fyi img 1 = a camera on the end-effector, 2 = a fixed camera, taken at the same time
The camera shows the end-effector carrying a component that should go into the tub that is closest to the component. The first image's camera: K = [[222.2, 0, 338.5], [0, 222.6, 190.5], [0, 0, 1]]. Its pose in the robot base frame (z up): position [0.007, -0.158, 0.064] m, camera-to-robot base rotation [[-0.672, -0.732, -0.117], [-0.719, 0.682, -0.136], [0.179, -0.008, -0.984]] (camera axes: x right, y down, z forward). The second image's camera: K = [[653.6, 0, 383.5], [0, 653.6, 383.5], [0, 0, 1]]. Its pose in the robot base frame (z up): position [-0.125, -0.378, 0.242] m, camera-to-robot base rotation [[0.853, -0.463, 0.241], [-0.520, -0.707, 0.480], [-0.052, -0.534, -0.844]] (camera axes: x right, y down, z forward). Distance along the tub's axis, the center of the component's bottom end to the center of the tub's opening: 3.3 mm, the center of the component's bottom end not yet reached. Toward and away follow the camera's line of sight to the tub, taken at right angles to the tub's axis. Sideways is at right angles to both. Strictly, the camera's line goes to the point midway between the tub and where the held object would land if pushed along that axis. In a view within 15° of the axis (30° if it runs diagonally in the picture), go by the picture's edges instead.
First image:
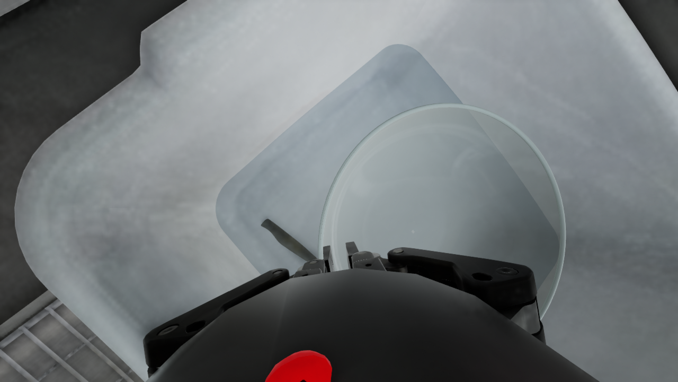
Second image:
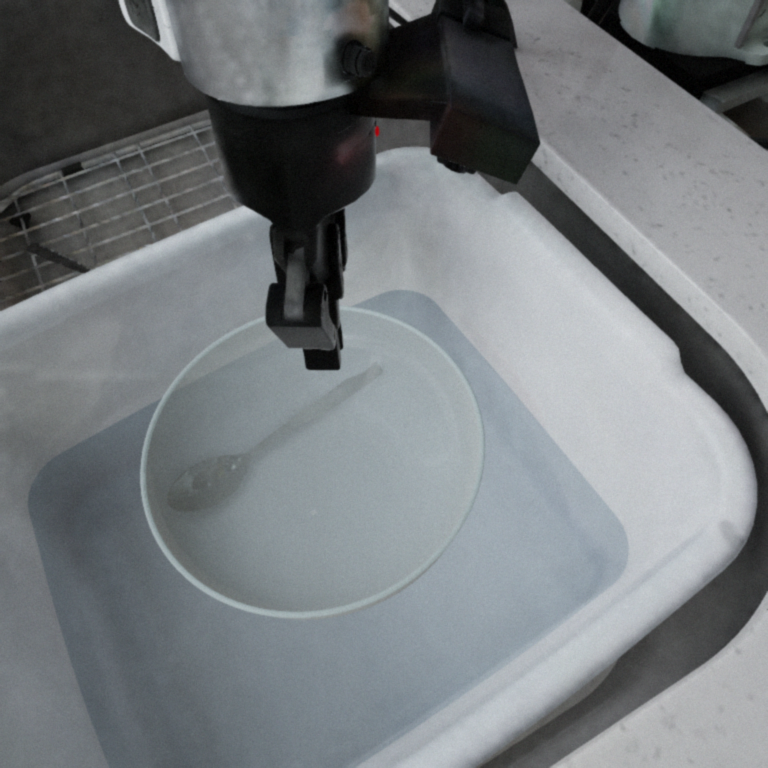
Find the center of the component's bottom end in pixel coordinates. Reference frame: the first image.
[407, 225]
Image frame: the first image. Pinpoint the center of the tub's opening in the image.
[419, 233]
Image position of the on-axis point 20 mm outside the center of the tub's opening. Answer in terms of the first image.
[431, 237]
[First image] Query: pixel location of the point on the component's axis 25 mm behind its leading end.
[422, 230]
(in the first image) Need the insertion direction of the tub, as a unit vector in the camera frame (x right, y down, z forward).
[-0.18, 0.01, 0.98]
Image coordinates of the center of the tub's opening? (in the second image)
[311, 510]
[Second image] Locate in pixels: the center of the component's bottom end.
[329, 488]
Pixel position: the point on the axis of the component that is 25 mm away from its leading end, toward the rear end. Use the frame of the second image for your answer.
[322, 471]
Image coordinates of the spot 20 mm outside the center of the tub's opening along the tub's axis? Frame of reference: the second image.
[306, 497]
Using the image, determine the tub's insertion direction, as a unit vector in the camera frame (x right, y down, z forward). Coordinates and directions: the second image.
[0.05, 0.53, 0.84]
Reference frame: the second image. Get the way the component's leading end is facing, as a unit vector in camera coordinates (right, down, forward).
[0.07, 0.53, 0.84]
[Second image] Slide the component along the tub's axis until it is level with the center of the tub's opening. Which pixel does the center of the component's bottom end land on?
[329, 490]
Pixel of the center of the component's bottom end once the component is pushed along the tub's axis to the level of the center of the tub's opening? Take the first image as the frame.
[405, 225]
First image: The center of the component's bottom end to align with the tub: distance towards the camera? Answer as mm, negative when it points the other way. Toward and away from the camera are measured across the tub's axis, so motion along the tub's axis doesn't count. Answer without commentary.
-16.2
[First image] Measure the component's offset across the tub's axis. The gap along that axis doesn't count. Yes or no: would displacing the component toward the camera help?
No
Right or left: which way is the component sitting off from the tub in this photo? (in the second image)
right
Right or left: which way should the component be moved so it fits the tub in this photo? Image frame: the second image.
left
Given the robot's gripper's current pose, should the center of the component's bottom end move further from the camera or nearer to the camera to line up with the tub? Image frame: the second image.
nearer
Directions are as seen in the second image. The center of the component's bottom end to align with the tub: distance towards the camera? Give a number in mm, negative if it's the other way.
7.9
